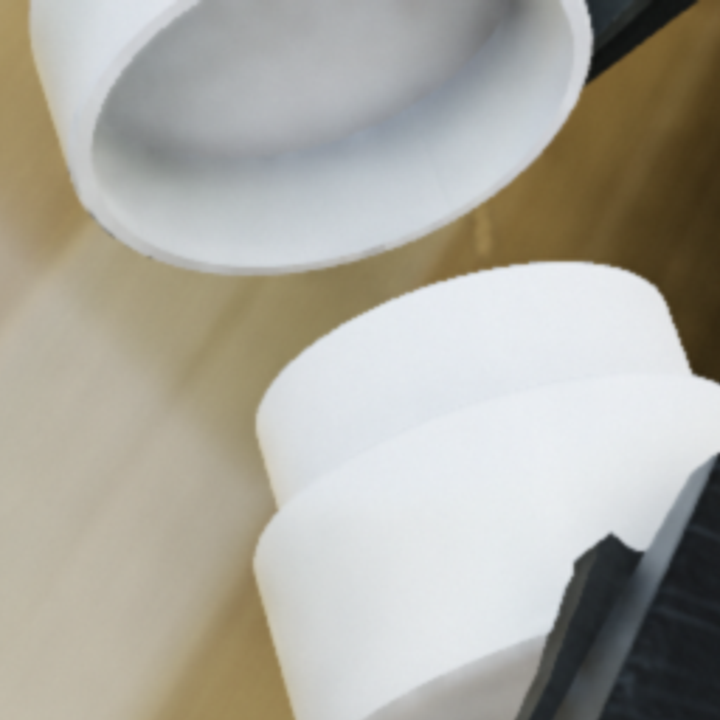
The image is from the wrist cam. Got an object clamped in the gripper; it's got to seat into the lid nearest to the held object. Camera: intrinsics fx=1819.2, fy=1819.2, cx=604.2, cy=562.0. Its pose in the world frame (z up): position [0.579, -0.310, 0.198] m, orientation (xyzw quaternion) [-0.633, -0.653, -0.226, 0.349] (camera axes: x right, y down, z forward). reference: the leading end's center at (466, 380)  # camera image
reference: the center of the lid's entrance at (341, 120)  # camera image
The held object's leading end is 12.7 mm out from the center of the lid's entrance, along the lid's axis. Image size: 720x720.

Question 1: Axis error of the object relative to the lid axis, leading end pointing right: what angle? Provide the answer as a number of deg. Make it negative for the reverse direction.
2
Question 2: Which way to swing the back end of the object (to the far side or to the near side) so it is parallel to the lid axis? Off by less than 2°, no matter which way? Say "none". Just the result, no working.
none
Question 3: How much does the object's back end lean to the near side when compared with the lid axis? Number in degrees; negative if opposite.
-1
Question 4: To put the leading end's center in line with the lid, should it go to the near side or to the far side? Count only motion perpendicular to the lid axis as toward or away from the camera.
Near side
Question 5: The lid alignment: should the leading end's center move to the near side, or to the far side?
Near side
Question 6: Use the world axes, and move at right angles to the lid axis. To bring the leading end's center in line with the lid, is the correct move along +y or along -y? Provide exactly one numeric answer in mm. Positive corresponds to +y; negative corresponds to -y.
-12
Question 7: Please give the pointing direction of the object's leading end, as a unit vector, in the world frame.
[-0.95, -0.07, -0.30]
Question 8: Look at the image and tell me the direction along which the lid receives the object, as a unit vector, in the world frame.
[-0.94, -0.07, -0.35]
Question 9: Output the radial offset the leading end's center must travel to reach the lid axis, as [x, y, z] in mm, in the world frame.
[-1.9, -12.3, 7.6]
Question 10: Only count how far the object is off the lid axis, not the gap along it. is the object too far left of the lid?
no
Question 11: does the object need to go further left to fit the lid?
yes
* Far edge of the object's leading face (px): (493, 456)
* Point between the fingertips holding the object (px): (583, 641)
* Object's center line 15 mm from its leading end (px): (532, 580)
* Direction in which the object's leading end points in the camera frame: [-0.31, -0.90, 0.31]
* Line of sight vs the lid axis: 55°
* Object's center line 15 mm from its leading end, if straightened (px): (540, 575)
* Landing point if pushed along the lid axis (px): (407, 227)
